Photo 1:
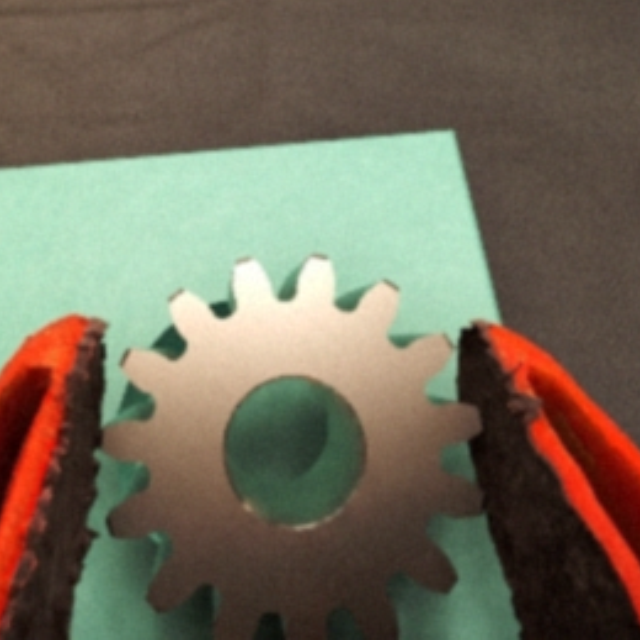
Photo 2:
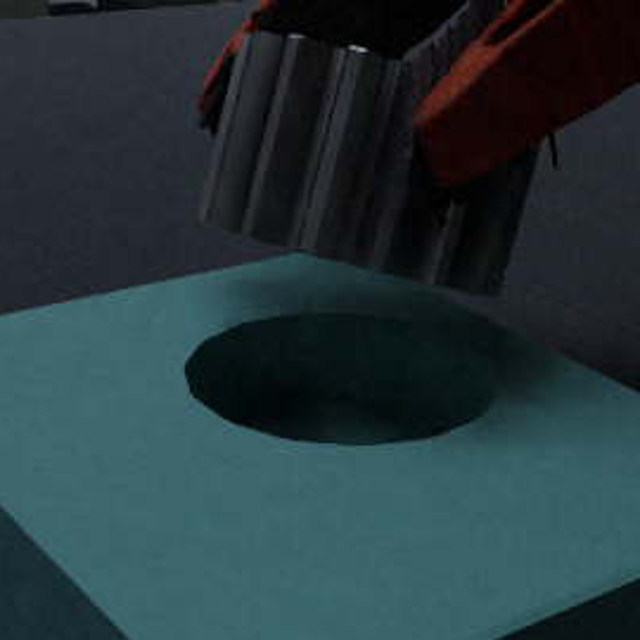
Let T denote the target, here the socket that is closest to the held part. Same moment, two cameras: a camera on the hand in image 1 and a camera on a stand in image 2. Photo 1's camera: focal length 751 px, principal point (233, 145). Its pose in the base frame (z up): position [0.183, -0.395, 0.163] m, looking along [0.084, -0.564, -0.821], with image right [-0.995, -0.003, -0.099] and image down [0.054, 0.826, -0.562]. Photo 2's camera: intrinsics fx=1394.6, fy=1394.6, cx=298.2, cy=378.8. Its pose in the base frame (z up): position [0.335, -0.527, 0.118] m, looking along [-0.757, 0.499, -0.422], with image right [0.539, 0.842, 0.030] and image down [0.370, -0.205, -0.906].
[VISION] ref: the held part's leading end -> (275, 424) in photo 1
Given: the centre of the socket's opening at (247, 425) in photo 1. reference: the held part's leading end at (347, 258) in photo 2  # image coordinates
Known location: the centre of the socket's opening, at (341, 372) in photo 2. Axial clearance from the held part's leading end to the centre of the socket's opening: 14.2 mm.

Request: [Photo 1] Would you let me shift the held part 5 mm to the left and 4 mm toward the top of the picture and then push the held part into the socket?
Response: Not yet. Tilt the held part's tail end 7 degrees to the left and 20 degrees toward the top of the picture, pivoting on its lower end. Then make that move, and guide it straight in.
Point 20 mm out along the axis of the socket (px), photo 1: (235, 387)
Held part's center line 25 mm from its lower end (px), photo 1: (294, 449)
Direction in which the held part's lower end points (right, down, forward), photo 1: [-0.03, 0.25, 0.97]
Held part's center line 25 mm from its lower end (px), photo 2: (394, 77)
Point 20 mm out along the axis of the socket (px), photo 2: (348, 233)
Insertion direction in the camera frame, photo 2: [-0.03, 0.91, 0.42]
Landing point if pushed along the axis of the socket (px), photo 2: (342, 353)
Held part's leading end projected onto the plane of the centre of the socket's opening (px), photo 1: (280, 448)
